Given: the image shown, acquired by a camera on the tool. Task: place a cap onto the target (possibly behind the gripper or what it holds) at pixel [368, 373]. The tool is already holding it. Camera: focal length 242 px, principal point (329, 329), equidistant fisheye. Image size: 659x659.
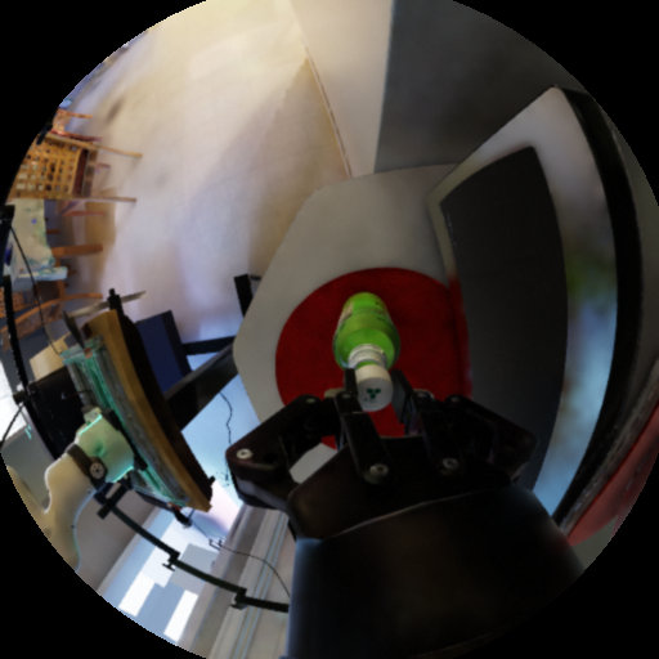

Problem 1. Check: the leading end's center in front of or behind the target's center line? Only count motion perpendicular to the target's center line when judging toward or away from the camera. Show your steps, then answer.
Leading end at (370, 381), target at (368, 373)
Gap along the axis ≈ 3.5 mm
Pushed straight on, it lands at (369, 379)
Its miss has a component of 5.7 px away from the viewer
Scale that way ≈ 1.18 px/mm
Offset = 5.7 / 1.18 = 4.8 mm
Final answer: Behind

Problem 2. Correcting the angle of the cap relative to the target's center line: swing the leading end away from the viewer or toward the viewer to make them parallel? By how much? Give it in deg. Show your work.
If it were straight, the cap would be seen about 29° from end-on
It's seen about 33° from end-on
Its tail end leans 33 - 29 = 4° away from the viewer, so its leading end points toward the viewer
Final answer: Away, 4°
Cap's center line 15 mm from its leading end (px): (372, 393)
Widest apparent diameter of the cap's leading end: 41 px
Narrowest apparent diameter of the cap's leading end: 33 px
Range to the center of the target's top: 18.2 cm
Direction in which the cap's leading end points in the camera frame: [0.02, -0.34, 0.94]
